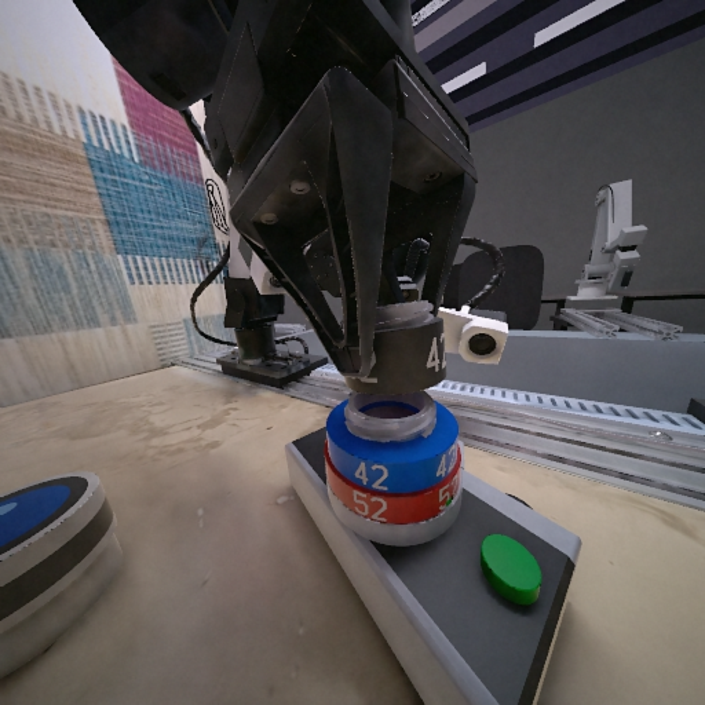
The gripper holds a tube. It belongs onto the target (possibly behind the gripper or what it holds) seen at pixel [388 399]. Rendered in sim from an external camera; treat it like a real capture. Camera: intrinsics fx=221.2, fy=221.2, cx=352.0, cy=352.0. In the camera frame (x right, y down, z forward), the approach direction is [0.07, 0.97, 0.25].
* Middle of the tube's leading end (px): (393,375)
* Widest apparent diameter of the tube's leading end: 102 px
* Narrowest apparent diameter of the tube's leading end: 33 px
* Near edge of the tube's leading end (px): (394,395)
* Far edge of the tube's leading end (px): (392,362)
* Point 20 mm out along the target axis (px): (386,358)
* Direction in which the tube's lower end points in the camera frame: [0.14, 0.97, 0.20]
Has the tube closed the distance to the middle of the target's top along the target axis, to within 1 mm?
No
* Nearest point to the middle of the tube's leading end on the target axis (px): (387,385)
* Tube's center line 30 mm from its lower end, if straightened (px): (392,316)
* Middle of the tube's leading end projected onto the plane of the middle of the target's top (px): (393,388)
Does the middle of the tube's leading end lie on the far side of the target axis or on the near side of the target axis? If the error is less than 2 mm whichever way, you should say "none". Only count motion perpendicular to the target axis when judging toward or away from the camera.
Far side
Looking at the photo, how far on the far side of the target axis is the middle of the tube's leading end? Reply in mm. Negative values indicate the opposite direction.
12.4
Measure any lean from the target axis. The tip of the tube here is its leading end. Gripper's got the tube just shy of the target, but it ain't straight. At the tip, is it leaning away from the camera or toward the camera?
Toward
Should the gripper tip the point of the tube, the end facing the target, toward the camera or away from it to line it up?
Away from it
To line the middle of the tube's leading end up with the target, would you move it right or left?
Left
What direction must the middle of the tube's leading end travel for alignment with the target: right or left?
Left
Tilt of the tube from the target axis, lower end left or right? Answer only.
Right
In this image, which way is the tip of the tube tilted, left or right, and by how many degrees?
Right, 5 degrees
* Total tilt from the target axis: 5 degrees
